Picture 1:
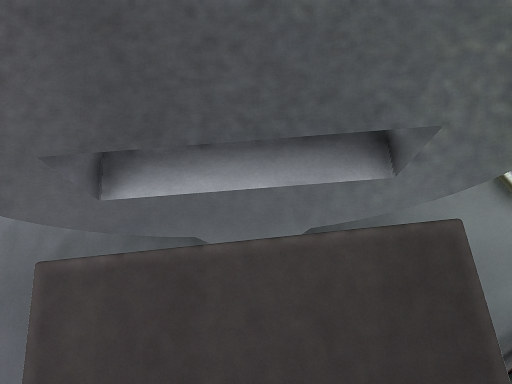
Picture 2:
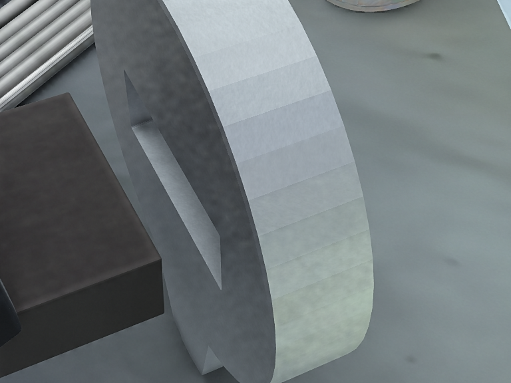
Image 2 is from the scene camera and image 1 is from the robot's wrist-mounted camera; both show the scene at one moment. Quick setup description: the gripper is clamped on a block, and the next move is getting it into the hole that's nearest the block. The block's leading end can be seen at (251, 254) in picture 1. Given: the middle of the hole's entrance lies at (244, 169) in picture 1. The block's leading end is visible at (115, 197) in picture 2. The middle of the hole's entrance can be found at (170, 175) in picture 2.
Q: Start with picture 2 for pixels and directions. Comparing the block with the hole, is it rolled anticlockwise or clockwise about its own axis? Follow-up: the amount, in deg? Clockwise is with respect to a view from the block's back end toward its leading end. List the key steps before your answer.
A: Across its leading end, its midline runs from (73, 120) to (164, 287)
Matched to the hole, that would run from (73, 119) to (164, 288)
So it's rolled about 1° anticlockwise
Answer: anticlockwise, 1°
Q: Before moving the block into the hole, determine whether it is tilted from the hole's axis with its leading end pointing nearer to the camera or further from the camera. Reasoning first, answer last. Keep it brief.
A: If it were straight, the block would be seen about 81° from end-on
It's seen about 79° from end-on
Its back end leans 81 - 79 = 2° nearer to the camera, so its leading end points further from the camera
Answer: further
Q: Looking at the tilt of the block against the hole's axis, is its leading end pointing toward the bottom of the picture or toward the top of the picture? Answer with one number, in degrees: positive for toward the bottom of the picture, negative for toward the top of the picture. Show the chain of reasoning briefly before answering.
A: Leading end at (115, 197)
30 mm back along its center line: (12, 233)
If it were straight, that would be at (12, 234)
The difference has a component of 0.9 px toward the top of the picture
At about 3.65 px/mm, that's 0.9 / 3.65 = 0.2 mm
Its back end leans asin(0.2 / 30) = 0° that way
Answer: 0
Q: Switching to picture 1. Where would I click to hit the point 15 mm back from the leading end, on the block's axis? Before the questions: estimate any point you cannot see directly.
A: (259, 338)
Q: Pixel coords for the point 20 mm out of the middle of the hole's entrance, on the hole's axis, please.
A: (250, 268)
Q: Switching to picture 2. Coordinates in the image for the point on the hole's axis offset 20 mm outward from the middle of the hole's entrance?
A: (105, 198)
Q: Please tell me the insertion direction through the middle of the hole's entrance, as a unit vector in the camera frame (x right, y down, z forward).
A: [0.90, -0.33, 0.29]
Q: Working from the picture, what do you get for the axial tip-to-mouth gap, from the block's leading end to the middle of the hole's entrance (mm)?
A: 17.1 mm
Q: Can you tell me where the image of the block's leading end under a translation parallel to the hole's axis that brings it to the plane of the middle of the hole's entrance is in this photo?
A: (171, 178)
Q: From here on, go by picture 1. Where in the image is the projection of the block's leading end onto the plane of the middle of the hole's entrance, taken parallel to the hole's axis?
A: (245, 170)
